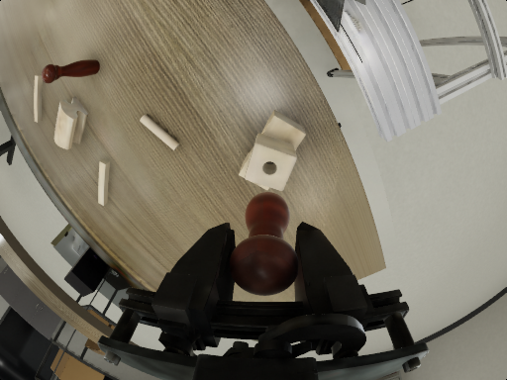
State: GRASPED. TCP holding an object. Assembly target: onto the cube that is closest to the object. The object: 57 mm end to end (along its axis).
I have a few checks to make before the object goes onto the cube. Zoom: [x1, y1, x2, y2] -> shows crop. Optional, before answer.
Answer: [150, 50, 410, 310]
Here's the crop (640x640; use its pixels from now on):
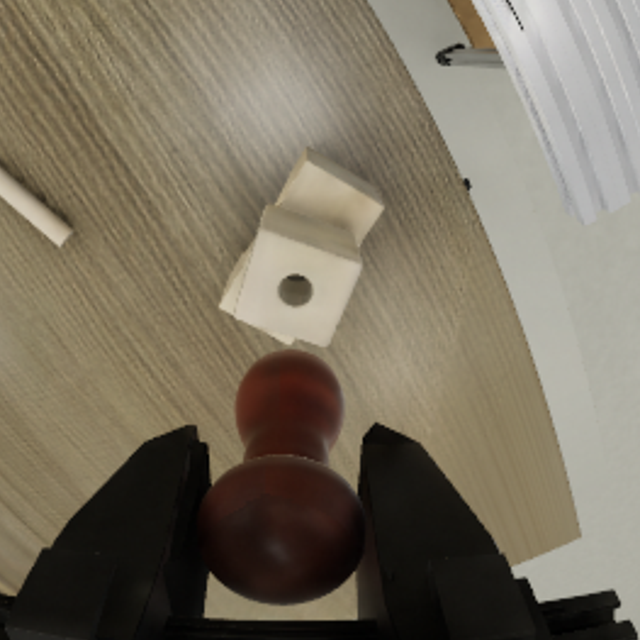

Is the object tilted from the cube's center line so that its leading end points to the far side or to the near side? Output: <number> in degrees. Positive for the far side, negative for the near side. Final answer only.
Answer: 6.3

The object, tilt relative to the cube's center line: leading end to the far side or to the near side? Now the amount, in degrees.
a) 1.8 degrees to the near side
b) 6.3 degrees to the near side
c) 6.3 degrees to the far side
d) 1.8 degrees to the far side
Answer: c

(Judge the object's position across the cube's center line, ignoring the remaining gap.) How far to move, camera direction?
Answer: 10.9 mm toward the camera.

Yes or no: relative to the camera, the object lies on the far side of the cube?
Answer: Yes

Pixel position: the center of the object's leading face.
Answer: [290, 393]

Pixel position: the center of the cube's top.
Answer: [295, 292]

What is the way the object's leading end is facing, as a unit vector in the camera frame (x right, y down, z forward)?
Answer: [0.09, -0.40, 0.91]

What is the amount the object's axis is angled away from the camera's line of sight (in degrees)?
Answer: 28.9 degrees

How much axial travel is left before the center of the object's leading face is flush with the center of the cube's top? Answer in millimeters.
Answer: 33.6 mm

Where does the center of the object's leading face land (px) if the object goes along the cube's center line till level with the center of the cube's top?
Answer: [294, 326]
